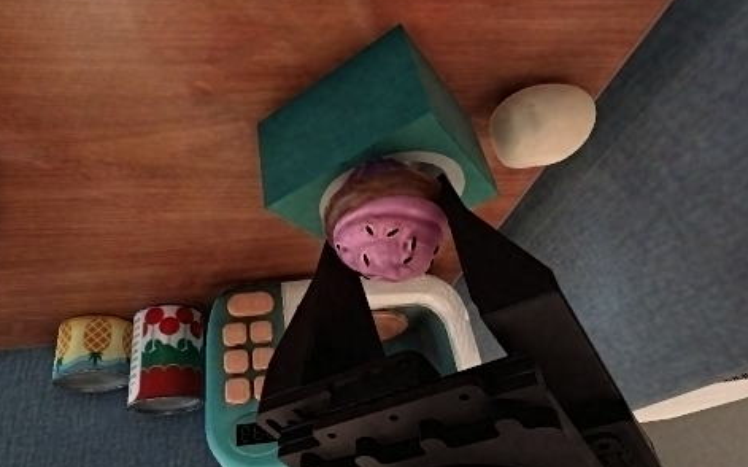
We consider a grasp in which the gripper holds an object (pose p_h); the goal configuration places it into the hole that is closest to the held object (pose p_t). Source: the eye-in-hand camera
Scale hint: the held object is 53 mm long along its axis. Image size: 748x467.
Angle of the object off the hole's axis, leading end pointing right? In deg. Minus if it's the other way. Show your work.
Leading end at (378, 179)
50 mm back along its center line: (397, 273)
If it were straight, that would be at (403, 281)
The difference has a component of 4.0 px left
At about 2.66 px/mm, that's 4.0 / 2.66 = 1.5 mm
Its tail end leans asin(1.5 / 50) = 2° that way, so its leading end points right
Final answer: 2

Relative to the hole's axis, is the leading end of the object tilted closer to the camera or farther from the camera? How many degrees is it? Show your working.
Leading end at (378, 179)
50 mm back along its center line: (397, 273)
If it were straight, that would be at (403, 281)
The difference has a component of 8.1 px closer to the camera
At about 1.07 px/mm, that's 8.1 / 1.07 = 7.6 mm
Its tail end leans asin(7.6 / 50) = 9° that way, so its leading end points farther from the camera
Final answer: farther, 9°

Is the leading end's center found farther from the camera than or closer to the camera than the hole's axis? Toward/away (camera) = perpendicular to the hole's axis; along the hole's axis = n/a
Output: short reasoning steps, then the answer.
Leading end at (378, 179), hole at (391, 199)
Gap along the axis ≈ 2.7 mm
Pushed straight in, it lands at (377, 174)
Its miss has a component of 28.6 px closer to the camera
Scale that way ≈ 1.23 px/mm
Offset = 28.6 / 1.23 = 23.3 mm
Final answer: closer
